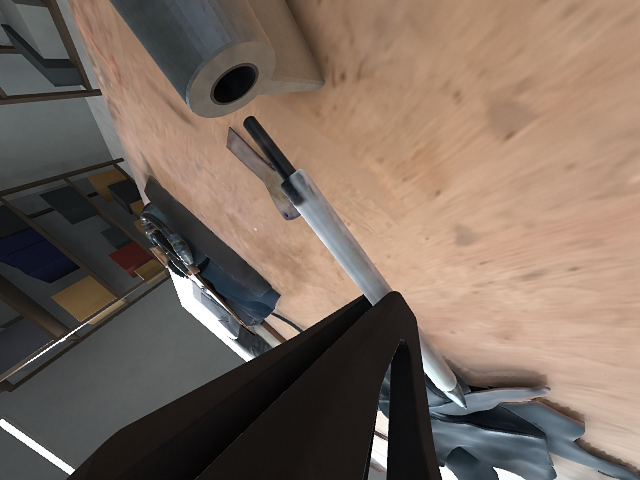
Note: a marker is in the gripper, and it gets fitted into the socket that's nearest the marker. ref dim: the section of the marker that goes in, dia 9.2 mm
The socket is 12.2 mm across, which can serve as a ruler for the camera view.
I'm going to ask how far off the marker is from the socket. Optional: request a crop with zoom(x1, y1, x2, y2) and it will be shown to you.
zoom(140, 0, 390, 250)
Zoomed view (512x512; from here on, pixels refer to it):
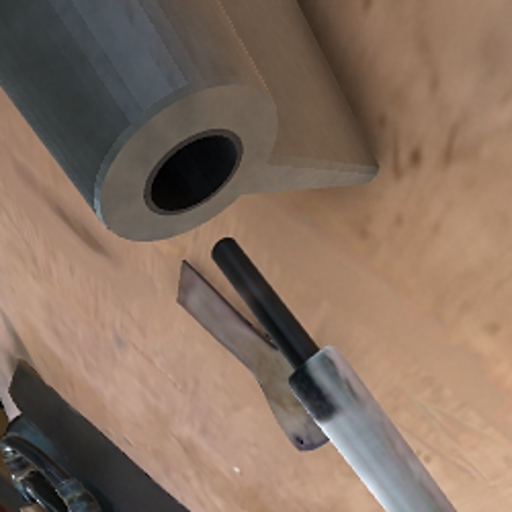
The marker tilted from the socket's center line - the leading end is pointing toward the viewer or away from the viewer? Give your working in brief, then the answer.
If it were straight, the marker would be seen about 72° from end-on
It's seen about 69° from end-on
Its rear end leans 72 - 69 = 3° toward the viewer, so its leading end points away from the viewer
Answer: away
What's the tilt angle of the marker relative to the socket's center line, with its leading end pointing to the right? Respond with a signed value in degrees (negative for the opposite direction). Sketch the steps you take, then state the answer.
Leading end at (220,245)
30 mm back along its center line: (357,425)
If it were straight, that would be at (344,432)
The difference has a component of 14.7 px to the right
At about 6.45 px/mm, that's 14.7 / 6.45 = 2.3 mm
Its rear end leans asin(2.3 / 30) = 4° that way, so its leading end points to the left
Answer: -4
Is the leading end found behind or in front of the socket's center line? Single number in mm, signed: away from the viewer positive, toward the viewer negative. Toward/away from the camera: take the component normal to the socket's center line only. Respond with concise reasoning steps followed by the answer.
Leading end at (220,245), socket at (195,176)
Gap along the axis ≈ 6.8 mm
Pushed straight in, it lands at (185,192)
Its miss has a component of 8.0 px away from the viewer
Scale that way ≈ 4.32 px/mm
Offset = 8.0 / 4.32 = 1.9 mm
Answer: 1.9
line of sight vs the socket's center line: 66°
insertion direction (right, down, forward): [-0.53, -0.79, -0.31]
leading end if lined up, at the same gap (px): (230,231)
